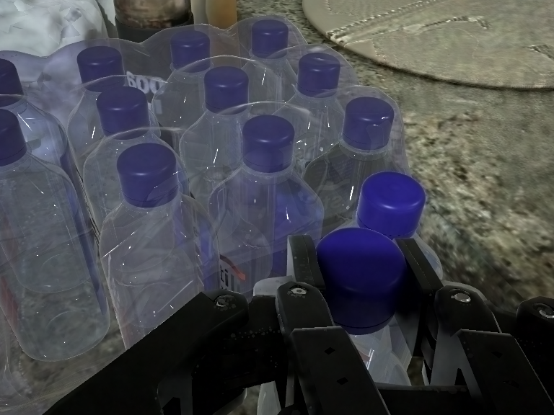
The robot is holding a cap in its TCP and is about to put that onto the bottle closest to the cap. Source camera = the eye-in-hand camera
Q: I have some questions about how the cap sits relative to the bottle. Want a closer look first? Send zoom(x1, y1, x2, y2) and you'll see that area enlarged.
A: zoom(260, 220, 450, 410)
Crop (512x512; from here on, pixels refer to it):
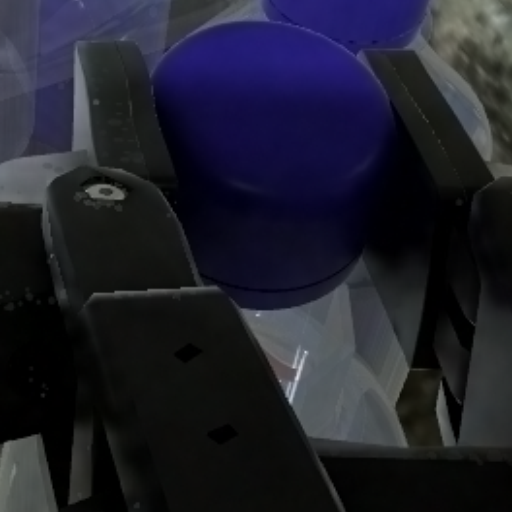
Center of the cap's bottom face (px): (246, 209)
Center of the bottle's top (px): (263, 308)
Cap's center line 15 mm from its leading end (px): (266, 129)
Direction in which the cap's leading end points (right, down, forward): [-0.06, 0.74, 0.67]
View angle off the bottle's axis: 36 degrees
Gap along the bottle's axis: 11.4 mm
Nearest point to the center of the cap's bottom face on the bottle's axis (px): (277, 252)
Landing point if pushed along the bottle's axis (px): (233, 265)
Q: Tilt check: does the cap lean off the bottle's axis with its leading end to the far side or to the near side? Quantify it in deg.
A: 1 degree to the far side
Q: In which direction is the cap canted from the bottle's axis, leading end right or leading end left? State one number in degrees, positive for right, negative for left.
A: -1
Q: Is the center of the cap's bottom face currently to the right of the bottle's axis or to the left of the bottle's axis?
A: Left
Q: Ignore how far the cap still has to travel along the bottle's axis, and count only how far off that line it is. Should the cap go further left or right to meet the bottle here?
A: right
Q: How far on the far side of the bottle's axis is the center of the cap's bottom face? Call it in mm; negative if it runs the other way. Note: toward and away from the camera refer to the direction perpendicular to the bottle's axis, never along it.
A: 5.2
